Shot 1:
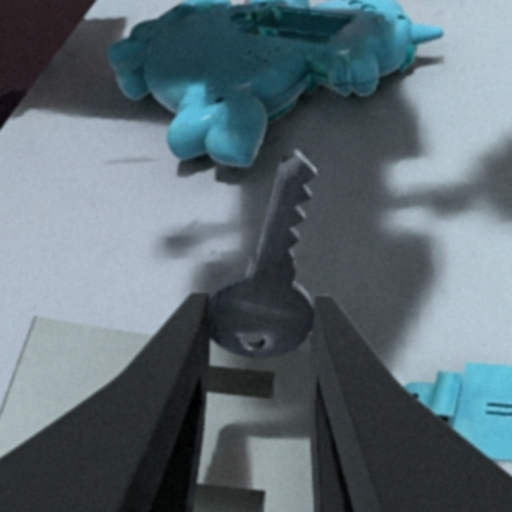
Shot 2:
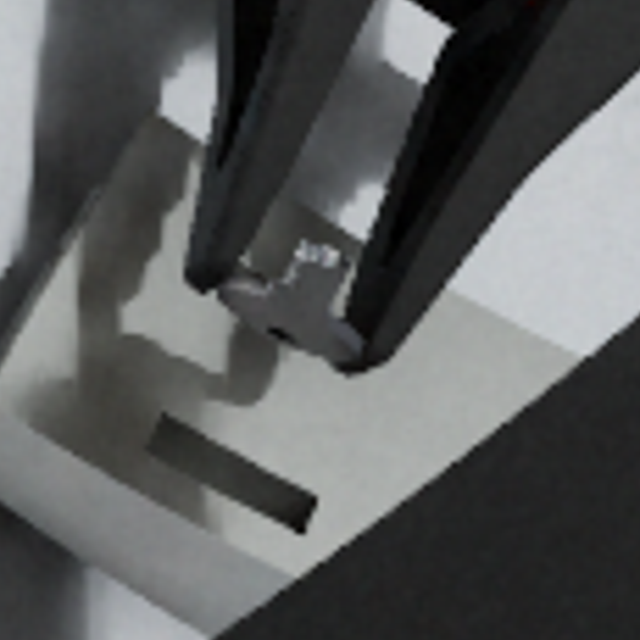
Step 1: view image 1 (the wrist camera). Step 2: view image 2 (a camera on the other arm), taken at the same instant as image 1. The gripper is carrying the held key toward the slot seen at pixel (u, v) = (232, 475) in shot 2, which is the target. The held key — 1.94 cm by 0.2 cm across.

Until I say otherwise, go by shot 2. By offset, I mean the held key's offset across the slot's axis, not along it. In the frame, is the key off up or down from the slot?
up
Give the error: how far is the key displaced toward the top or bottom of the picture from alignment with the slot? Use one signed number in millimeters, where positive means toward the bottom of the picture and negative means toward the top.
-9.9 mm
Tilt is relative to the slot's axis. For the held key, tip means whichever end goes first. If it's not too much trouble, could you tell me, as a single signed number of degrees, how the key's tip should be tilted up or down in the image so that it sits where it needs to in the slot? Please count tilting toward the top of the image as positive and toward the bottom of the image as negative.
-14°
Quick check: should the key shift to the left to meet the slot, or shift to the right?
It should shift to the right.
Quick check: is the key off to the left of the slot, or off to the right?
It's off to the left.
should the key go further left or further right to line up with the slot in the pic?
further right
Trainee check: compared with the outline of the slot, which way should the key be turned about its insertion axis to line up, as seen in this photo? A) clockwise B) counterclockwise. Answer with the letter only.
A
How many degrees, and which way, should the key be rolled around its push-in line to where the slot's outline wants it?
2° clockwise.
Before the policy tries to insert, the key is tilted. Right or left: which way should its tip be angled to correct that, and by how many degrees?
Left, 5 degrees
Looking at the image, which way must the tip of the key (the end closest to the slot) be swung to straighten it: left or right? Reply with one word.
left
